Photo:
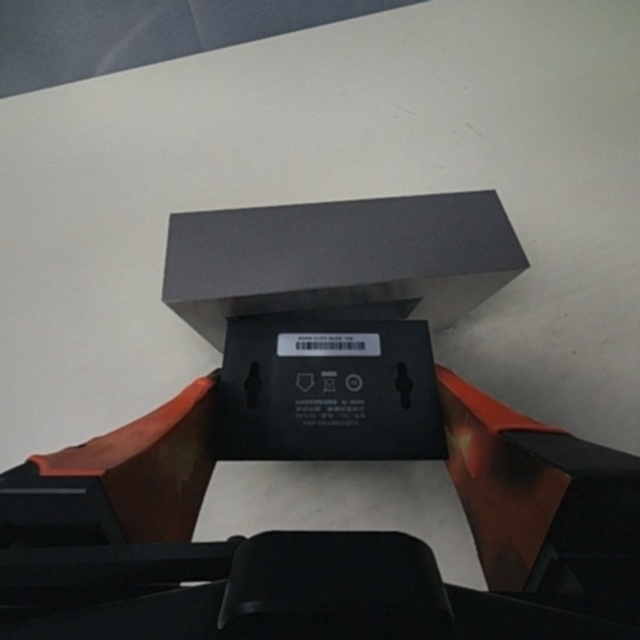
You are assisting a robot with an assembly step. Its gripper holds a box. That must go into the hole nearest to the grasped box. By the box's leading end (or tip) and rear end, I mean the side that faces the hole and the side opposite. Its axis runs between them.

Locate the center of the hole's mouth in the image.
(325, 317)

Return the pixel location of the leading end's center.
(327, 329)

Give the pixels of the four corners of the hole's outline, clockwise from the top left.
(224, 317), (423, 297), (406, 318), (238, 336)

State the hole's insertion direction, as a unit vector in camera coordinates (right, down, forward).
[-0.12, -0.92, 0.37]

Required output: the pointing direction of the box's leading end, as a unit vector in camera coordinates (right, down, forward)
[0.00, -0.93, 0.38]

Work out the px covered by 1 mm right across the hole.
2.2

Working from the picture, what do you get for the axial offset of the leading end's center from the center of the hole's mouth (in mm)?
5.0 mm

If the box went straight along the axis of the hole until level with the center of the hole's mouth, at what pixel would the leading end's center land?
(325, 319)

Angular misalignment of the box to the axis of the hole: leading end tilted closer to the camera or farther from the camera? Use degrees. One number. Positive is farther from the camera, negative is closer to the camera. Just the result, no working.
+1

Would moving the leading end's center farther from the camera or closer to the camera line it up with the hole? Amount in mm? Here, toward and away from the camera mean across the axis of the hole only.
Closer, 1.7 mm

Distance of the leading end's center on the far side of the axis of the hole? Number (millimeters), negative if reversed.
+1.7

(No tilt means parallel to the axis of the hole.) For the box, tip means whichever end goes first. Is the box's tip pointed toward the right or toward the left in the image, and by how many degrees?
Toward the right, 7°

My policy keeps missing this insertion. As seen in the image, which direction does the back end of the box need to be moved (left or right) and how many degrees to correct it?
Right, 7 degrees
